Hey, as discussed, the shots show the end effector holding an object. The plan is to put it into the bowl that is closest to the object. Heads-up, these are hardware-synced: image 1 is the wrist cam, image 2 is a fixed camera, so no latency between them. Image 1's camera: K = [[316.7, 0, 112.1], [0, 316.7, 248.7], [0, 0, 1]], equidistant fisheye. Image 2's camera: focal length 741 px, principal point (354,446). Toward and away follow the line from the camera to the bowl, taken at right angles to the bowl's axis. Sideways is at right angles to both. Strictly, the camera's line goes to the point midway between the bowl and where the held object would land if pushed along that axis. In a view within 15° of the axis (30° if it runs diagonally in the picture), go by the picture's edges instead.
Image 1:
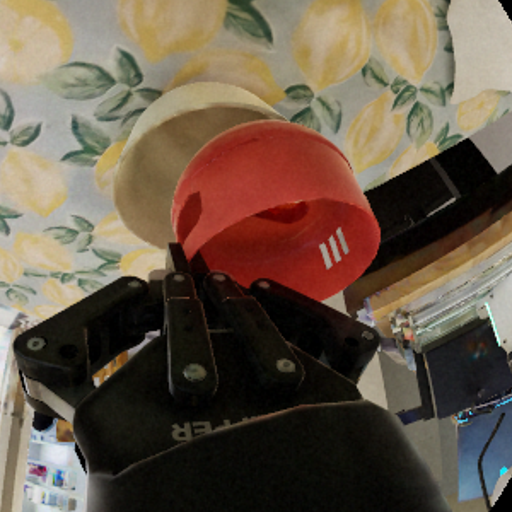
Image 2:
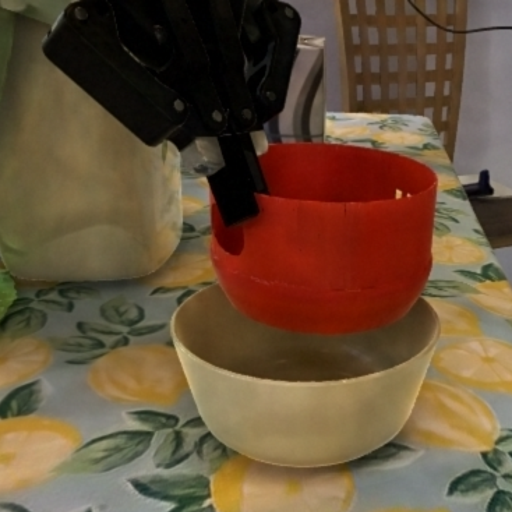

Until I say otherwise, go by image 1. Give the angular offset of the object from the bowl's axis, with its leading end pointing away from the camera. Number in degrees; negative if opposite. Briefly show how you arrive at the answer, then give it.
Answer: Leading end at (257,186)
50 mm back along its center line: (276,246)
If it were straight, that would be at (276,245)
The difference has a component of 0.7 px further from the camera
At about 0.96 px/mm, that's 0.7 / 0.96 = 0.7 mm
Its tail end leans asin(0.7 / 50) = 1° that way, so its leading end points nearer to the camera
So: -1
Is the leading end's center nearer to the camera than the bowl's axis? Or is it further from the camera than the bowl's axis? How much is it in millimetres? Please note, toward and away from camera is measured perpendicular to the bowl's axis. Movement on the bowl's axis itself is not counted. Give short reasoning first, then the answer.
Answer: Image 1: leading end at (257,186), bowl at (217,196)
Image 2: leading end at (321,293), bowl at (307,317)
Let g be the gap along the axis, d the offset away from image 1's camera, and s the offset to the right in image 1
s ≈ 29.4 mm
In image 1 it looks -1.2 mm out along the axis: 0.71 g + 0.7 d - 0.06 s = -1.2
In image 2 it looks 13.7 mm out along the axis: 0.91 g - 0.13 d + 0.4 s = 13.7
Solving: g = 2.0 mm, d = -1.2 mm
So: 1.2 mm nearer
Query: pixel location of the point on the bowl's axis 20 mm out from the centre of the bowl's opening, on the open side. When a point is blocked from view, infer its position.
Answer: (221,218)
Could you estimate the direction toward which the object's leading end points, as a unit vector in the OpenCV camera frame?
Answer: [0.06, -0.81, 0.58]
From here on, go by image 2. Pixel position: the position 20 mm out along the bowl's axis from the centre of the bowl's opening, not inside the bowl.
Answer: (306,282)
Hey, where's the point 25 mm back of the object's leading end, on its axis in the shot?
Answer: (322,251)
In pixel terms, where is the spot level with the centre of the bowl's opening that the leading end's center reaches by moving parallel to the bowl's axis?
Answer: (321,296)
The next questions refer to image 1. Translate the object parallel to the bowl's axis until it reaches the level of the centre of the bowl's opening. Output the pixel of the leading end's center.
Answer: (257,184)
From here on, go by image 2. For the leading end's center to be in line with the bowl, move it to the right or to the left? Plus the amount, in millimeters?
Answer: 8.0 mm left
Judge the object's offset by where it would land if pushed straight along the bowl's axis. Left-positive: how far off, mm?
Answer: -8.0 mm
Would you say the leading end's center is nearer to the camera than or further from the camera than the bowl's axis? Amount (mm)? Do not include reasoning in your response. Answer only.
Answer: 28.3 mm further
